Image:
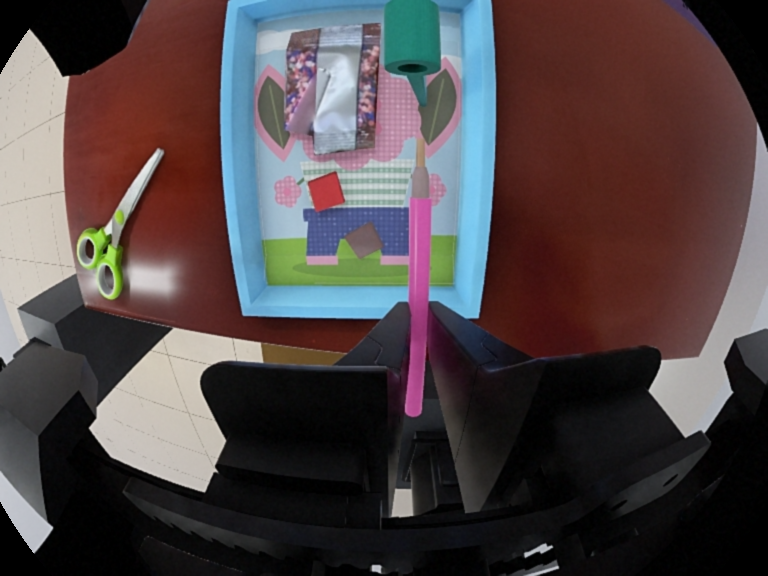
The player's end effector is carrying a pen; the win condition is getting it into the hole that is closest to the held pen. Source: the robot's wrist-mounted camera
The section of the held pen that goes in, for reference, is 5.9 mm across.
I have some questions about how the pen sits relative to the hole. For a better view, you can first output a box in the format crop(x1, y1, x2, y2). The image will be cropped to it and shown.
crop(310, 20, 510, 220)
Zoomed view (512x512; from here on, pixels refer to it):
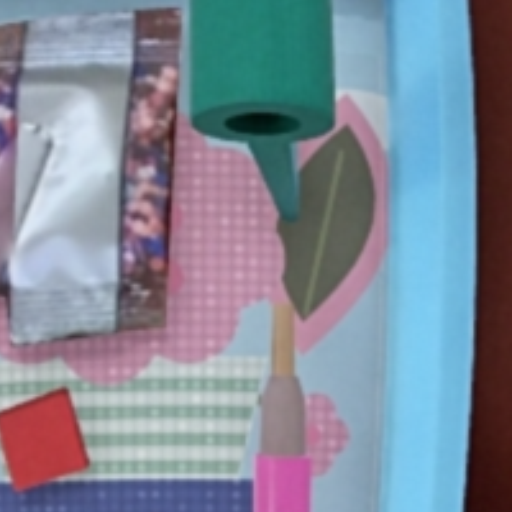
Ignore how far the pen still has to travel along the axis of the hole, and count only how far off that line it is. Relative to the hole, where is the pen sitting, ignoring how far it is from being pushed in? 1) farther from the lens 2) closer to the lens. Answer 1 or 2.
1
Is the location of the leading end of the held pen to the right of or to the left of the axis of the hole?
right
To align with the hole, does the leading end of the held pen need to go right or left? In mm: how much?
2.3 mm left
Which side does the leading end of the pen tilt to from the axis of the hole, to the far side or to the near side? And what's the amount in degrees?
1° to the far side
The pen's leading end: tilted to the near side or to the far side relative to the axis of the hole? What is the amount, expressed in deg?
1° to the far side
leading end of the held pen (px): [282, 304]
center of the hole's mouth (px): [262, 124]
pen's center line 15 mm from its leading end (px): [283, 423]
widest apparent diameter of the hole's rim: 78 px
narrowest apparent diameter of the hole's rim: 23 px
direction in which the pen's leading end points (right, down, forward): [-0.01, -0.93, -0.37]
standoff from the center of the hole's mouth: 22.9 mm
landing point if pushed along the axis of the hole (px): [282, 130]
